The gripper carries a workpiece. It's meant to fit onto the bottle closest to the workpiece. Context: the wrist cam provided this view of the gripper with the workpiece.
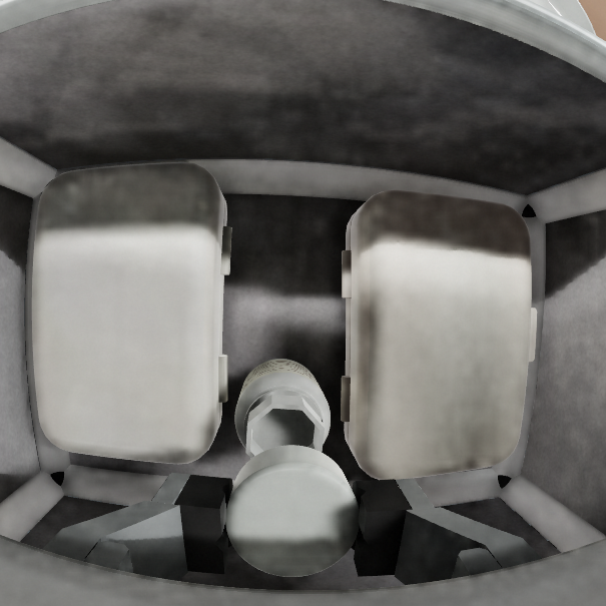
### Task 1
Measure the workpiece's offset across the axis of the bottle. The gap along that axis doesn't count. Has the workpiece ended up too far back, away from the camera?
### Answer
Yes

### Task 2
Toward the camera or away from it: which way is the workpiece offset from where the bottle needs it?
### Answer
Away

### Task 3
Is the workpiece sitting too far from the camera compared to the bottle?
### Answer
Yes

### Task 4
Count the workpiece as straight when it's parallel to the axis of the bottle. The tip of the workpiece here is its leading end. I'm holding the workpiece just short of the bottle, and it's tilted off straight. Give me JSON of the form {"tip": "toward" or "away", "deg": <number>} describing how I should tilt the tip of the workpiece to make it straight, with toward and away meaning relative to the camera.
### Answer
{"tip": "toward", "deg": 6}

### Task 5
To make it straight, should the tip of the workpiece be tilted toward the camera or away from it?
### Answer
The tip should be tilted 6° toward the camera.

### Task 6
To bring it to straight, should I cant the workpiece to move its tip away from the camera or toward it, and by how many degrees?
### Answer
Tip toward the camera, 6°
